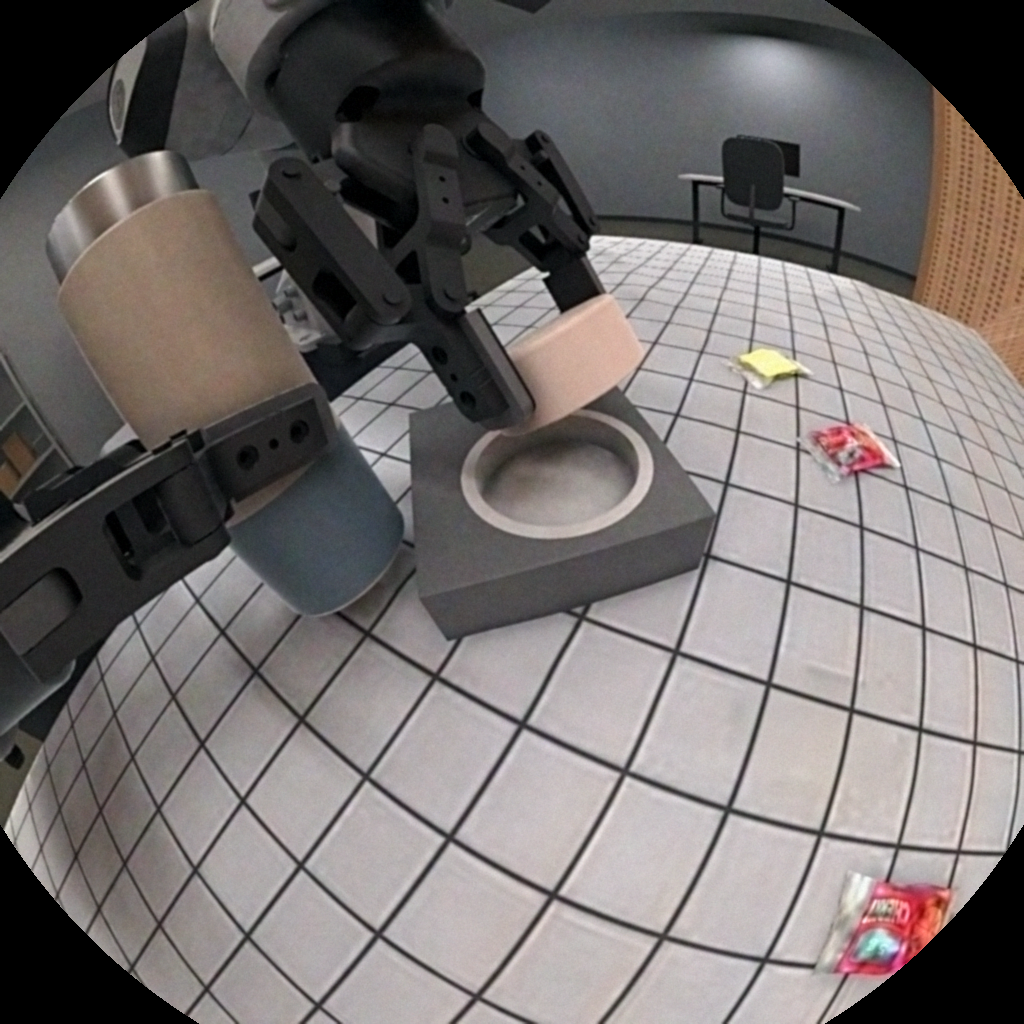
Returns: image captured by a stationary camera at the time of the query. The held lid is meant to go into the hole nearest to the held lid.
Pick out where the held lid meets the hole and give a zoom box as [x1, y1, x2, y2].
[380, 230, 750, 600]
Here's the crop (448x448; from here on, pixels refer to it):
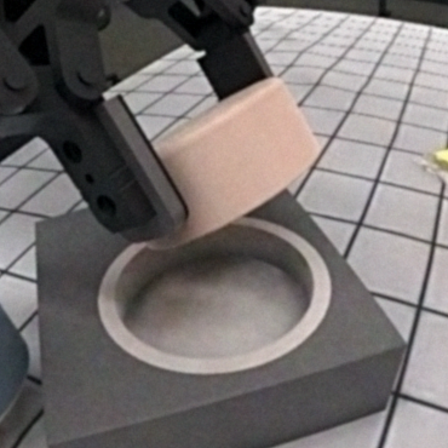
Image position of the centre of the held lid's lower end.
(231, 193)
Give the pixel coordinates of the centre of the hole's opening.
(213, 281)
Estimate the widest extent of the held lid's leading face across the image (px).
198 px
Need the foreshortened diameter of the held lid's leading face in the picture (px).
43 px
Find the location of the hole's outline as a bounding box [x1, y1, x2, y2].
[114, 223, 314, 358]
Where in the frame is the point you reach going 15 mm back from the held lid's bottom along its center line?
(207, 153)
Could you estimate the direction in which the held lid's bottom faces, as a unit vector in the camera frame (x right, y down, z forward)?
[0.54, 0.76, 0.37]
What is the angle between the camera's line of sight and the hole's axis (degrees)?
49.1°
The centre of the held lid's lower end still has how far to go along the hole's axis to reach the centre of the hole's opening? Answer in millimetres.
24.6 mm
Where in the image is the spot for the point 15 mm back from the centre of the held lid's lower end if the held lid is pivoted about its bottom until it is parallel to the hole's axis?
(228, 151)
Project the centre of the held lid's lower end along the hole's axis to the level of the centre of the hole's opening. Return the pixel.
(236, 253)
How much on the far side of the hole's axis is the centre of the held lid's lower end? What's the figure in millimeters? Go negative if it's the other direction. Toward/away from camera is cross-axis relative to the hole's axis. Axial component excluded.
13.7
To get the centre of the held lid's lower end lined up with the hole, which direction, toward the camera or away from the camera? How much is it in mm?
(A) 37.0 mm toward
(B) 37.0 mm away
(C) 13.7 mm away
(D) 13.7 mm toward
D
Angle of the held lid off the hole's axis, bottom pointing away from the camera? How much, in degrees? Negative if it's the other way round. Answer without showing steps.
-18.6
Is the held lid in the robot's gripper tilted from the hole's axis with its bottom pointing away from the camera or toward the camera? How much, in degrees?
Toward, 18.6°
